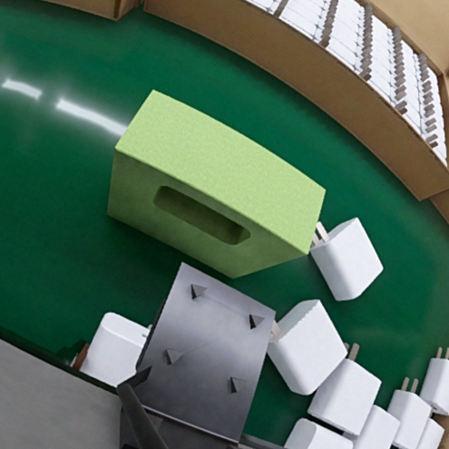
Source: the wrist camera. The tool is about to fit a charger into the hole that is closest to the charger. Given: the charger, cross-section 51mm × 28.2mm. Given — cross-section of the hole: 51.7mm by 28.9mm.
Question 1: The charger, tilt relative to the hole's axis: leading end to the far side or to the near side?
near side

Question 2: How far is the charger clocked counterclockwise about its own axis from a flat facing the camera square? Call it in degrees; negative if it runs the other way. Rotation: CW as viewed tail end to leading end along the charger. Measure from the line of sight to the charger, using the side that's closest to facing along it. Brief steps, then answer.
Across its leading end, its midline runs from (104, 316) to (196, 360)
Square to the camera, that would run from (105, 314) to (196, 363)
So it's rolled about 9° clockwise
Final answer: -9

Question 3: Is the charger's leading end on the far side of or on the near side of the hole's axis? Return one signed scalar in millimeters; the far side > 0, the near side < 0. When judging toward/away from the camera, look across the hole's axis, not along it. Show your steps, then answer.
Leading end at (151, 339), hole at (200, 217)
Gap along the axis ≈ 65.8 mm
Pushed straight in, it lands at (203, 224)
Its miss has a component of 5.5 px to the far side
Scale that way ≈ 0.78 px/mm
Offset = 5.5 / 0.78 = 7.1 mm
Final answer: 7.1

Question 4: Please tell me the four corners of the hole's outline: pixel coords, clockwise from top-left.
(160, 182), (255, 234), (232, 247), (150, 203)

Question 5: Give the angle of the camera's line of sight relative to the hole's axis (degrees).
65°

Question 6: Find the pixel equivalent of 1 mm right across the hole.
2.0

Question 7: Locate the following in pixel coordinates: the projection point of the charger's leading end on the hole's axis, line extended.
(145, 336)
